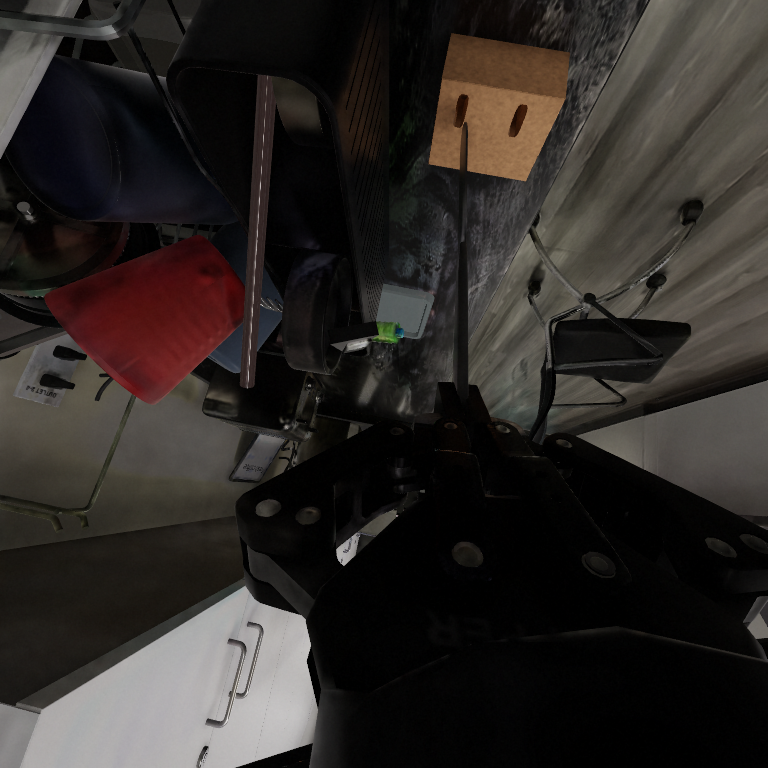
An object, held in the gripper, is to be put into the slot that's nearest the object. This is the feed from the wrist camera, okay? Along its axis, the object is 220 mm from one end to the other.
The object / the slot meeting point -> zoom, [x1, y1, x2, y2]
[410, 80, 570, 240]
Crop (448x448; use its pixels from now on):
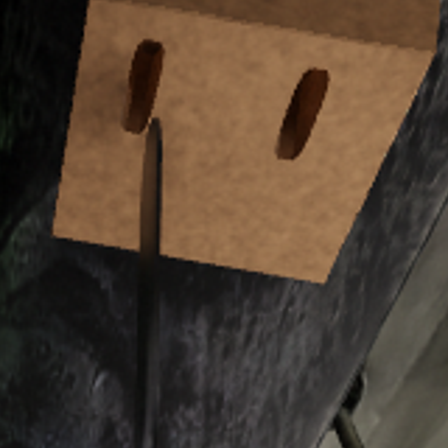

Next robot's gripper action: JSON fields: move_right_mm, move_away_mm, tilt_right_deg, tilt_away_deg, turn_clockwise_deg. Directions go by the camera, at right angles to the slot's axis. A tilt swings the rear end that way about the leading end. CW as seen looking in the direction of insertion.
{"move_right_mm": -4.0, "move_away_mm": -1.1, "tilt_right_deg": -6, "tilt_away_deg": 10, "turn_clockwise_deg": 0}

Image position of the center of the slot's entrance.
[141, 88]

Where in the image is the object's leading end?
[151, 132]

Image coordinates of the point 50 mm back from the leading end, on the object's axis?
[149, 280]

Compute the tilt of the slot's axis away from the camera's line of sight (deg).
38 deg

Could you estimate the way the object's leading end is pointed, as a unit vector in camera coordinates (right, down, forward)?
[0.10, -0.90, 0.43]

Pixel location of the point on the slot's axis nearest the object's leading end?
[134, 125]

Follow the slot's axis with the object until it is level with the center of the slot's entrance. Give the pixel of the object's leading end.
[158, 95]
